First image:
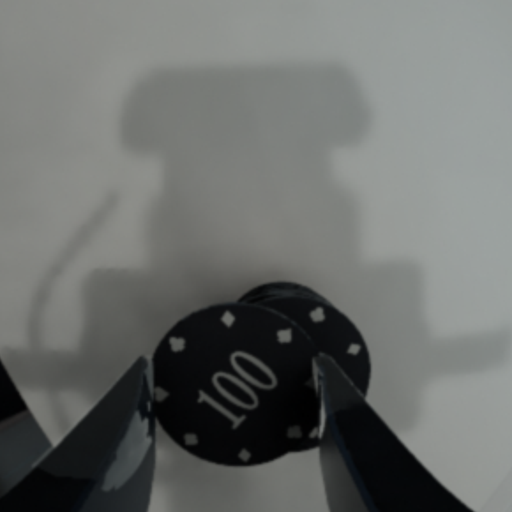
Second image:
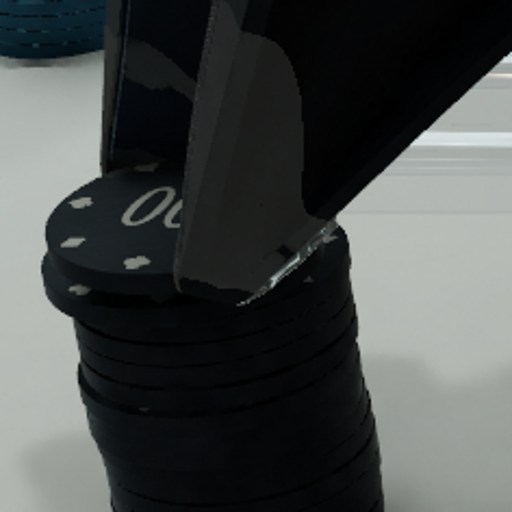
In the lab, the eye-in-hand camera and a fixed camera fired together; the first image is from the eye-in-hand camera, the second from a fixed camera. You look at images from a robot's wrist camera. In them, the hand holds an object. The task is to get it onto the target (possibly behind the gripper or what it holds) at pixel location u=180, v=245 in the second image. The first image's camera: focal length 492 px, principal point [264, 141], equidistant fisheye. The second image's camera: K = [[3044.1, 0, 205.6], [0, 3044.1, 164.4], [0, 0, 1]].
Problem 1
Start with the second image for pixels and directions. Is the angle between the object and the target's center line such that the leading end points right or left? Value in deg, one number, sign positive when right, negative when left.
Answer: +1
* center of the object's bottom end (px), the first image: [237, 385]
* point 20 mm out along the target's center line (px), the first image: [297, 407]
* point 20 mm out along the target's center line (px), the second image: [158, 109]
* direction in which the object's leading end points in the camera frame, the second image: [0.16, 0.91, 0.39]
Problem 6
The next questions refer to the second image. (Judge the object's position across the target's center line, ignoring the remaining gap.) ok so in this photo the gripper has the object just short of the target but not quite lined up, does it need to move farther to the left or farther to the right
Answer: farther to the left
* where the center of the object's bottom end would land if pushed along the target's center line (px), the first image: [238, 375]
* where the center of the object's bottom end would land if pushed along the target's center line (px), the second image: [201, 278]
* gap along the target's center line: 7.3 mm
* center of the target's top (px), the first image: [290, 375]
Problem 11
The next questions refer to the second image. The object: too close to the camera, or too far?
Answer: Too close
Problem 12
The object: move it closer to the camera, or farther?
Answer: Farther
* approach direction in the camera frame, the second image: [0.15, 0.91, 0.38]
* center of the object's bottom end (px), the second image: [192, 228]
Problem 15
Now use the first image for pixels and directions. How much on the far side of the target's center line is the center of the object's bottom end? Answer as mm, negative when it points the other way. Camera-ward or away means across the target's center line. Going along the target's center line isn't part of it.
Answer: -0.8
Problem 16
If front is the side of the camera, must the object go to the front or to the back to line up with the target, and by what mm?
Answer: To the back, 0.8 mm.
